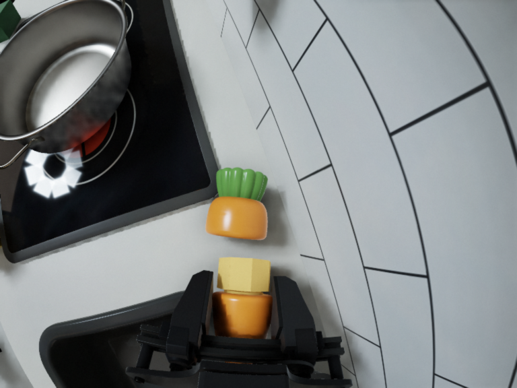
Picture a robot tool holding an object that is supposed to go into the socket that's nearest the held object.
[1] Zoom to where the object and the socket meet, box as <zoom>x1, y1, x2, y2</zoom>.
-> <zoom>160, 190, 320, 350</zoom>
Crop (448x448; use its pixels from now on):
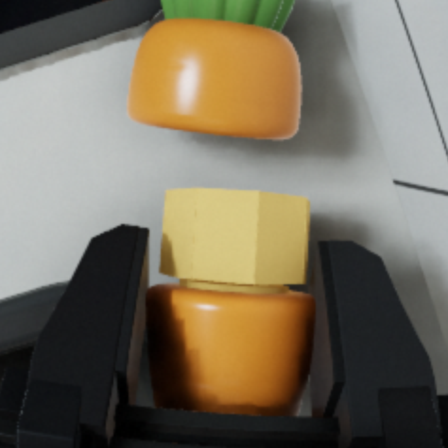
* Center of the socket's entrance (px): (210, 131)
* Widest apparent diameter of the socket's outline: 145 px
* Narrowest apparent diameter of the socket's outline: 5 px
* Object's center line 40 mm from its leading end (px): (228, 381)
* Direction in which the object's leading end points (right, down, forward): [0.05, -0.93, 0.36]
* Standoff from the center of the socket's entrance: 13 mm
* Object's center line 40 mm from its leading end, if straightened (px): (222, 370)
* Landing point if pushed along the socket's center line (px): (245, 135)
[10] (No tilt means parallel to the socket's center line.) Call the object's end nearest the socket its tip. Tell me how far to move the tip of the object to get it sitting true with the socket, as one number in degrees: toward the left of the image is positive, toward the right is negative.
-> -2°
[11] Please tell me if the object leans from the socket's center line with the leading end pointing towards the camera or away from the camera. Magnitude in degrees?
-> Away, 12°
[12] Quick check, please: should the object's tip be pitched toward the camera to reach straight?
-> Yes
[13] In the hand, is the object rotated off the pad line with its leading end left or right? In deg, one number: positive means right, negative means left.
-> 0
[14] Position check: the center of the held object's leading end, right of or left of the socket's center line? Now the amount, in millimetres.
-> Right, 7 mm
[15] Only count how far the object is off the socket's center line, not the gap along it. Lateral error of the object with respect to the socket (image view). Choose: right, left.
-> Right
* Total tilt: 12°
